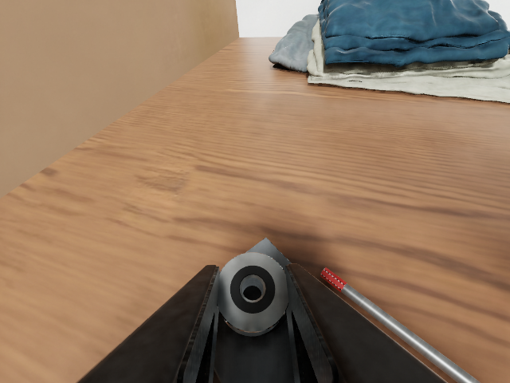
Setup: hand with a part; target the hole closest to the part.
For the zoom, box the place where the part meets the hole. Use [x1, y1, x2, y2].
[130, 210, 300, 380]
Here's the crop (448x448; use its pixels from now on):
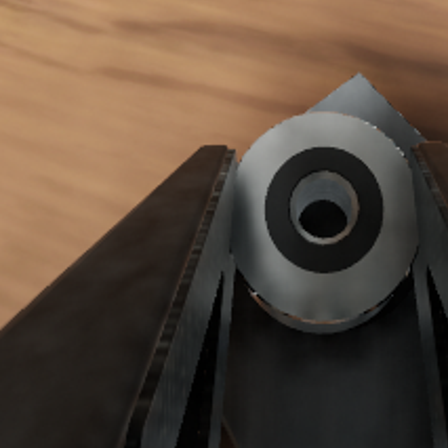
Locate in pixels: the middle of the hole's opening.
[339, 227]
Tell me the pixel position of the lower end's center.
[322, 228]
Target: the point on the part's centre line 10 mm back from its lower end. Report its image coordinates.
[323, 212]
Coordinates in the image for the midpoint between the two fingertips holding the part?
[323, 177]
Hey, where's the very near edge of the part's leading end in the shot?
[342, 331]
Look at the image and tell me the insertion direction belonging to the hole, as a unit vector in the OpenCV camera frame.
[0.07, 0.69, 0.72]
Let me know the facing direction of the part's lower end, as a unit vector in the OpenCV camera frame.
[-0.03, 0.62, 0.78]
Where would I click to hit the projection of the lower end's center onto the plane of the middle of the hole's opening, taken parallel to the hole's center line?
[325, 240]
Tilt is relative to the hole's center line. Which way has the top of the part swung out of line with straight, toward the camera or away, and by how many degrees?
Toward the camera, 6°
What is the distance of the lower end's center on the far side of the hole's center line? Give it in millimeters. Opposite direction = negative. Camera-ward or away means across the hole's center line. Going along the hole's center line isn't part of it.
-1.4
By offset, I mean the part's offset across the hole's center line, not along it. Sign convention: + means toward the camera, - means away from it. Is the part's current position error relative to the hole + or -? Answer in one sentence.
The error is +.
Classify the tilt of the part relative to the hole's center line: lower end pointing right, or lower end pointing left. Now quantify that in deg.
4 degrees left
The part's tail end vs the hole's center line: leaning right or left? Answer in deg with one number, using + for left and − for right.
-4
